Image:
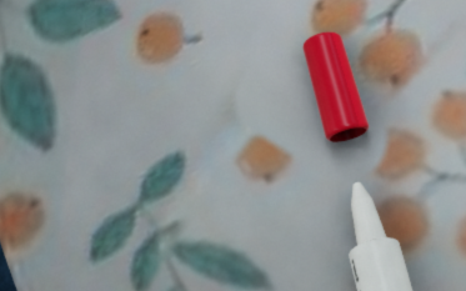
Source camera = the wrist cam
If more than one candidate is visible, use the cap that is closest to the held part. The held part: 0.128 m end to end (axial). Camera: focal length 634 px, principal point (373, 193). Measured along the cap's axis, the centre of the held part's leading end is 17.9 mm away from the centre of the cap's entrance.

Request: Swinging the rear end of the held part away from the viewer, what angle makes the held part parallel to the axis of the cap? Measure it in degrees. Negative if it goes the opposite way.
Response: 15.9
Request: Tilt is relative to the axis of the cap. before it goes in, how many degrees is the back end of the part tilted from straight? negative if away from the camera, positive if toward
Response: +15.9°
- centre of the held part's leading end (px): (356, 183)
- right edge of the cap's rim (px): (366, 129)
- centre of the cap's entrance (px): (348, 134)
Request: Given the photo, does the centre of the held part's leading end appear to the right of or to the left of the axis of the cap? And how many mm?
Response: 1.7 mm left
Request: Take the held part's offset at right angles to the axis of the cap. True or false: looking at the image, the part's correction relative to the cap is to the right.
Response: True
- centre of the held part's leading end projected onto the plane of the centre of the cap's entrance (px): (344, 137)
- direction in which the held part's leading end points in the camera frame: [-0.24, -0.87, 0.44]
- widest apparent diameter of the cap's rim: 38 px
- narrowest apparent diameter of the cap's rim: 10 px
